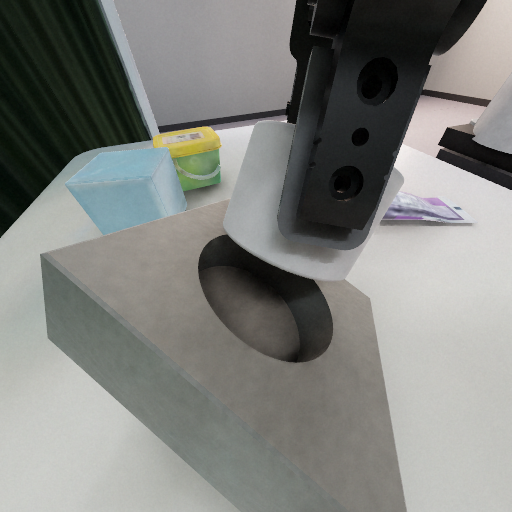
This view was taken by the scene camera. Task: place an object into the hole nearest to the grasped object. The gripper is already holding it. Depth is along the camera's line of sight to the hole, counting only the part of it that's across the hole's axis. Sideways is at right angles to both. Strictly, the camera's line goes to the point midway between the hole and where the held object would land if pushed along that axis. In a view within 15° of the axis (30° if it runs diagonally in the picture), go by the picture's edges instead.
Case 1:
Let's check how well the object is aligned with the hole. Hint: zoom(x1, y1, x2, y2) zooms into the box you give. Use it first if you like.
zoom(140, 160, 390, 410)
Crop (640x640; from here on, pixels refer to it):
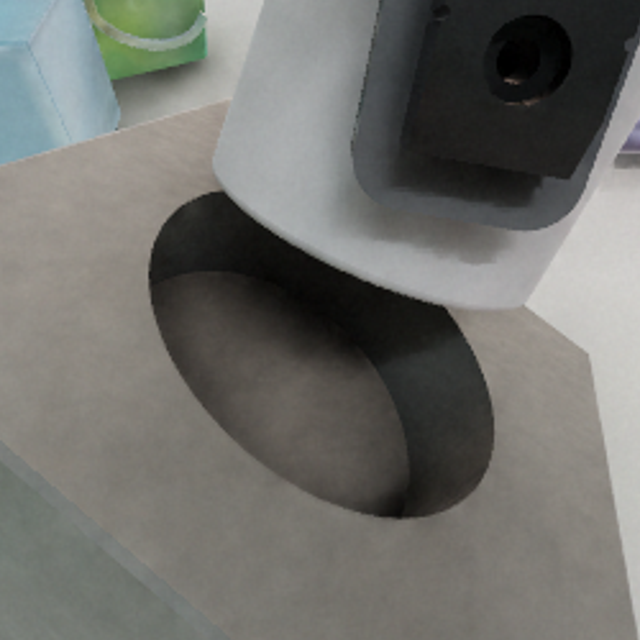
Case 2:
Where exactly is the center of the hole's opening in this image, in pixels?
(337, 317)
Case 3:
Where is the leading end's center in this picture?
(368, 220)
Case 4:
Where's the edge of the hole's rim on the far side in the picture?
(387, 248)
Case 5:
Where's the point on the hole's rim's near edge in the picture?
(242, 448)
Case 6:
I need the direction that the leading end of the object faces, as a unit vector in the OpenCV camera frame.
[-0.36, 0.87, 0.35]
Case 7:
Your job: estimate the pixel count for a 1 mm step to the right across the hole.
6.6
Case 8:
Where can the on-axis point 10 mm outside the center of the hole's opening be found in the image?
(374, 274)
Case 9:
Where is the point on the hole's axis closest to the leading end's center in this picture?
(374, 274)
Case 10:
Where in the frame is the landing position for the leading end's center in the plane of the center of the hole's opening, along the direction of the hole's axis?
(336, 261)
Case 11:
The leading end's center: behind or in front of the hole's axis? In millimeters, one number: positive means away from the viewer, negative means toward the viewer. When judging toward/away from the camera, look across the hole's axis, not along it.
12.9
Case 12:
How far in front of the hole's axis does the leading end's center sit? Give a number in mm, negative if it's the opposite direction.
-12.9
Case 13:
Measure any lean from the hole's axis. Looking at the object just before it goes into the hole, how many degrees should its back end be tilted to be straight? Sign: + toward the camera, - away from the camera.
+9°
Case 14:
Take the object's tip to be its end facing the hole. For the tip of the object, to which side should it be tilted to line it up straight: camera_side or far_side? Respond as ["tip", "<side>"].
["tip", "far_side"]
